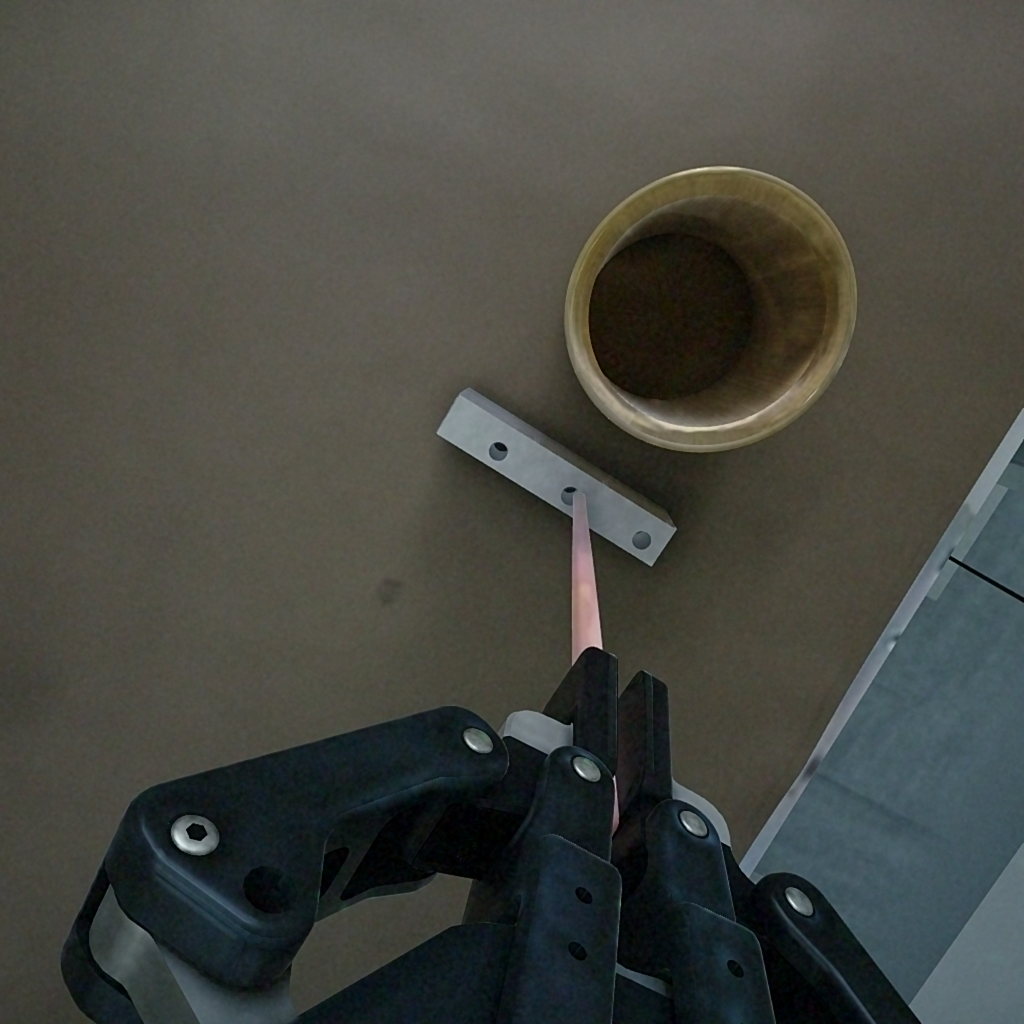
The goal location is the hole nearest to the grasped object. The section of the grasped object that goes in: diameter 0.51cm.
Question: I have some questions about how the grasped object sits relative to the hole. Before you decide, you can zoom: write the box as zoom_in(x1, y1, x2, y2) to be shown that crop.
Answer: zoom_in(540, 450, 640, 550)
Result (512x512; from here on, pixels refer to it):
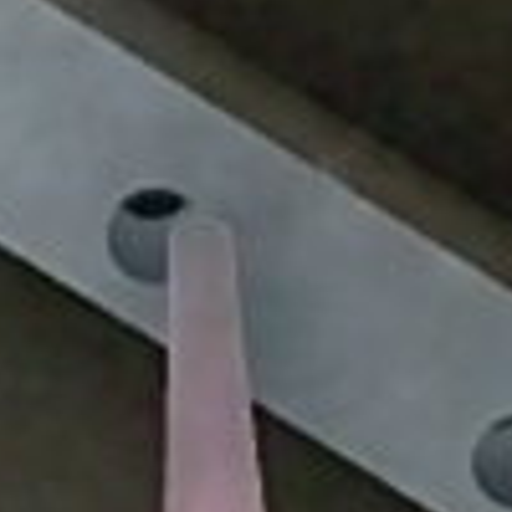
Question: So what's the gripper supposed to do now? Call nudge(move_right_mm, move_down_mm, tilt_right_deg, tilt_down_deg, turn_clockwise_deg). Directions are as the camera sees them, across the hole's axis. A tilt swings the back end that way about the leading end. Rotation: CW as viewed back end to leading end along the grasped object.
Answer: nudge(-3.4, 0.1, 0, -4, 0)
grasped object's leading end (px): (199, 238)
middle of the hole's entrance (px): (155, 236)
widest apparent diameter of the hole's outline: 99 px
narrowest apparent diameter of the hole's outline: 95 px
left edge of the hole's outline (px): (105, 236)
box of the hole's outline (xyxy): [106, 188, 204, 284]
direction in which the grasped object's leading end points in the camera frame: [0.05, -0.26, 0.96]
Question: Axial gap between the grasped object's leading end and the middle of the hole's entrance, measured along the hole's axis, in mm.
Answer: Unclear when looking along the axis: roughly 0 to 6 mm. A side view would settle it.
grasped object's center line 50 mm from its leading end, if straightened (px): (212, 367)
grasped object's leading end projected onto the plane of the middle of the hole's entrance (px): (199, 235)
